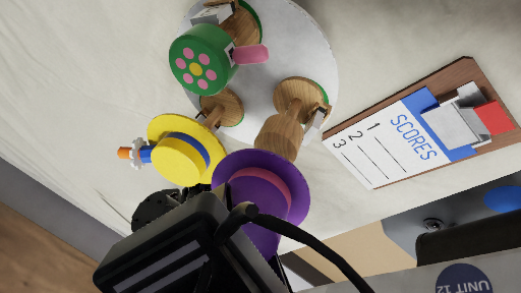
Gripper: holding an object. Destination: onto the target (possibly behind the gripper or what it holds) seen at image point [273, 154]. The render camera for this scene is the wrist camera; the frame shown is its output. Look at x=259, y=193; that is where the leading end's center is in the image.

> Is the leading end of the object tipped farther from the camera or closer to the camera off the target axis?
farther

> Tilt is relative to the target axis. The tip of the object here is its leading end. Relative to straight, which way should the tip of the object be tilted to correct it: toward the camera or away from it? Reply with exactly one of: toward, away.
toward
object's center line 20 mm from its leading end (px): x=251, y=210
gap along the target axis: 39.0 mm
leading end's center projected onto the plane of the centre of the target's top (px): x=275, y=158
